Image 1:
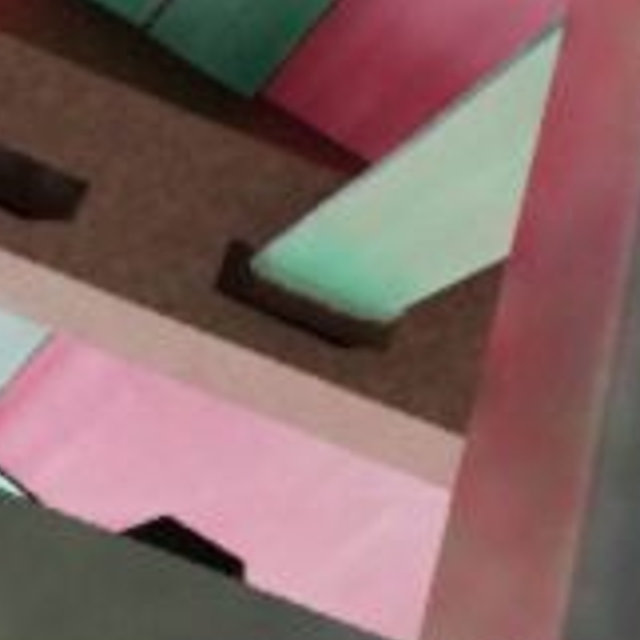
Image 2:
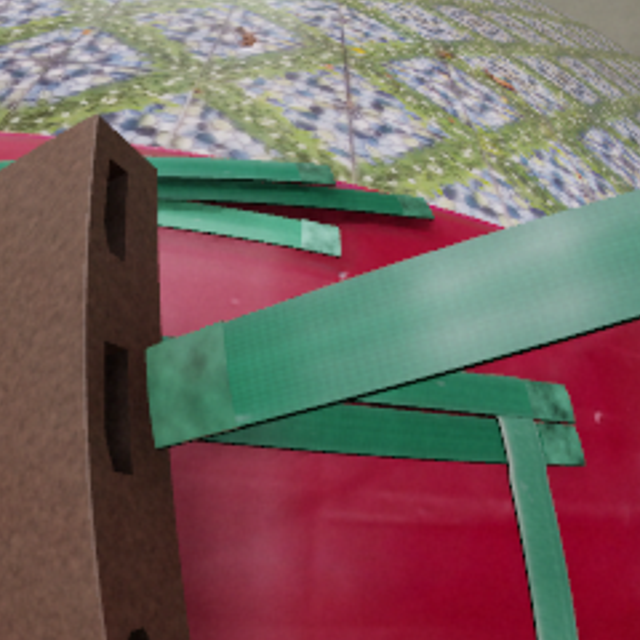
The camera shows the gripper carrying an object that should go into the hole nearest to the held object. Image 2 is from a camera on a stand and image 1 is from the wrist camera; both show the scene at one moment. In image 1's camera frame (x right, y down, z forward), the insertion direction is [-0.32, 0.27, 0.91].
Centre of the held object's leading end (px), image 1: (317, 292)
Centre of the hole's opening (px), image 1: (307, 302)
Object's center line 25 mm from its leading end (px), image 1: (349, 273)
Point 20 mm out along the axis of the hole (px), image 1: (343, 276)
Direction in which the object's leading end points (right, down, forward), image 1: [-0.26, 0.22, 0.94]
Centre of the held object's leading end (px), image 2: (151, 397)
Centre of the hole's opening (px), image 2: (117, 407)
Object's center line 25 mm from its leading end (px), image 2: (303, 350)
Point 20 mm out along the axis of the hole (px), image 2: (230, 380)
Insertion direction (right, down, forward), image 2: [-0.93, 0.21, 0.32]
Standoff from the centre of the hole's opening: 6.6 mm
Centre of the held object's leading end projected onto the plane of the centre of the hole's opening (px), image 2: (117, 405)
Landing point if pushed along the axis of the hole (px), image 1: (305, 301)
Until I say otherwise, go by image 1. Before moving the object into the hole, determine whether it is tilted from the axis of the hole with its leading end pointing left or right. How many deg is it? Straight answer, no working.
Right, 4°
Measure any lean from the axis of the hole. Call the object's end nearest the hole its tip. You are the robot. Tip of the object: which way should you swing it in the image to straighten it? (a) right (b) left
b
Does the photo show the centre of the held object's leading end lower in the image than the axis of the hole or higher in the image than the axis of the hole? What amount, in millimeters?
Higher, 0.1 mm
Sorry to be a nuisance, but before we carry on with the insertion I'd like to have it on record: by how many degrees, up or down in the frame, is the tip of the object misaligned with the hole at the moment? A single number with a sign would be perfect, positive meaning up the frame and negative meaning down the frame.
+4°
